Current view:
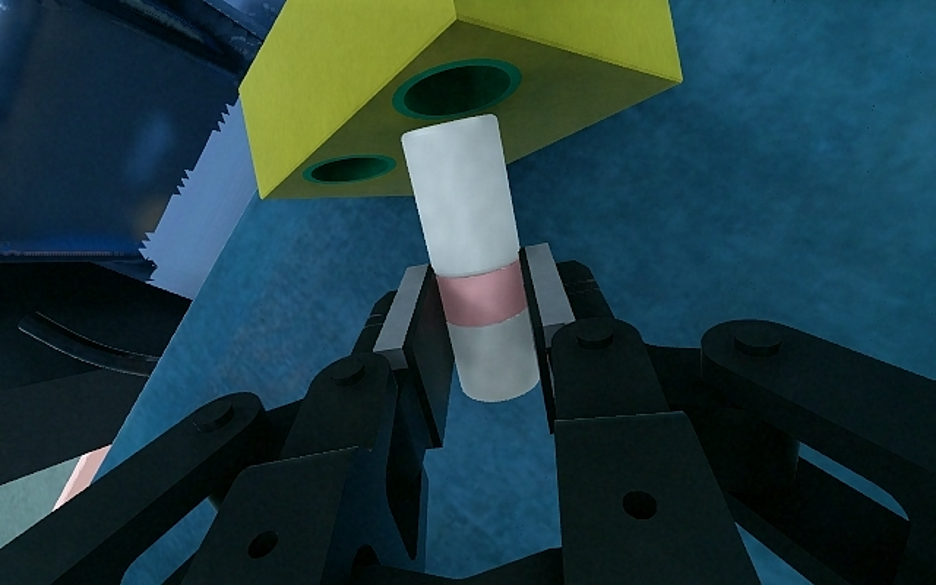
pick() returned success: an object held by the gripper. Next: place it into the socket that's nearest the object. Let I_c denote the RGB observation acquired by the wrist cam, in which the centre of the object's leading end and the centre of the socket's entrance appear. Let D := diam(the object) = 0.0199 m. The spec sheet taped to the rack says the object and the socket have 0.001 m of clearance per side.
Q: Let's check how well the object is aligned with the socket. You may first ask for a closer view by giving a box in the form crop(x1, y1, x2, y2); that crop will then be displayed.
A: crop(240, 0, 700, 460)
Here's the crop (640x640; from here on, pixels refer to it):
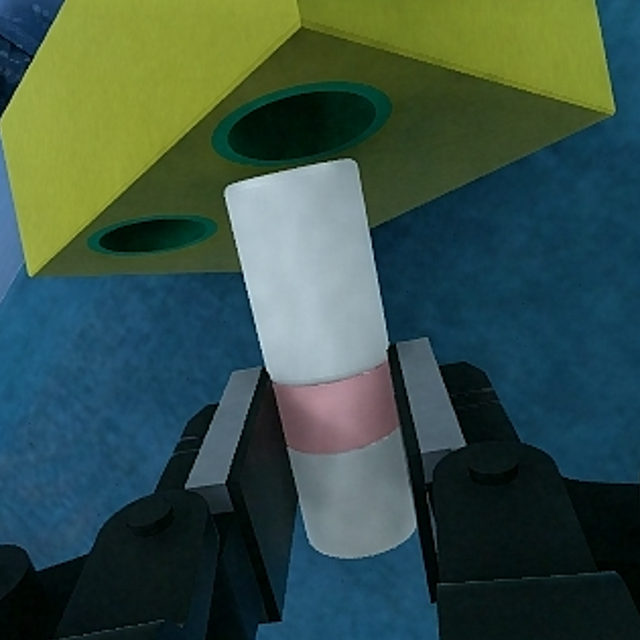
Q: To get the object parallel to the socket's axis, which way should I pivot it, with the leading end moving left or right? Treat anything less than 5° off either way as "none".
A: none
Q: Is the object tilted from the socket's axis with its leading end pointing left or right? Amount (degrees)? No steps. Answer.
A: 0.6° left
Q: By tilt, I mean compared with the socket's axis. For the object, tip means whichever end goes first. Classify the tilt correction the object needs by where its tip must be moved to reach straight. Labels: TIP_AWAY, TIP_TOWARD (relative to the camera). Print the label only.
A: TIP_AWAY
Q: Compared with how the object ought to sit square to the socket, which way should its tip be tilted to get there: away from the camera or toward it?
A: Away from the camera
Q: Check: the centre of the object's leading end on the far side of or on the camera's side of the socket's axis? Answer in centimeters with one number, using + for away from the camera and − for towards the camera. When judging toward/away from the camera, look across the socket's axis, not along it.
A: 0.0
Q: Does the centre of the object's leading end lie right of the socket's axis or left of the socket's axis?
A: left
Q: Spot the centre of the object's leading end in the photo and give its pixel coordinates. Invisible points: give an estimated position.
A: (289, 172)
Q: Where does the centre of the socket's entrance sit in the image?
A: (301, 129)
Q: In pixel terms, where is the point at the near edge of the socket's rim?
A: (296, 94)
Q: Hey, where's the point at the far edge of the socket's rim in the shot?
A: (306, 156)
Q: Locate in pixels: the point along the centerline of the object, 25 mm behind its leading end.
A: (323, 336)
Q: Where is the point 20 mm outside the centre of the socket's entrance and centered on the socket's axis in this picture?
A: (327, 264)
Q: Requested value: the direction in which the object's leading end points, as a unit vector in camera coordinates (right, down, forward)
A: [-0.20, -0.93, -0.31]
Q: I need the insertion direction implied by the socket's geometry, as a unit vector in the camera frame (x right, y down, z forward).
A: [-0.19, -0.98, -0.01]
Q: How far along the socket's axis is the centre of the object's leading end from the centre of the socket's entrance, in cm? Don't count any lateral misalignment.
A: 0.6 cm
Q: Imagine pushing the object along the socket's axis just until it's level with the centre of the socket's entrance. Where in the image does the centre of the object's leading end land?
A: (281, 133)
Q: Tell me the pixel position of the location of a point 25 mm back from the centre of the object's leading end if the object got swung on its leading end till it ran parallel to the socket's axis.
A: (321, 339)
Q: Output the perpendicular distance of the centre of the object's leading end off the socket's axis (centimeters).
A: 0.3
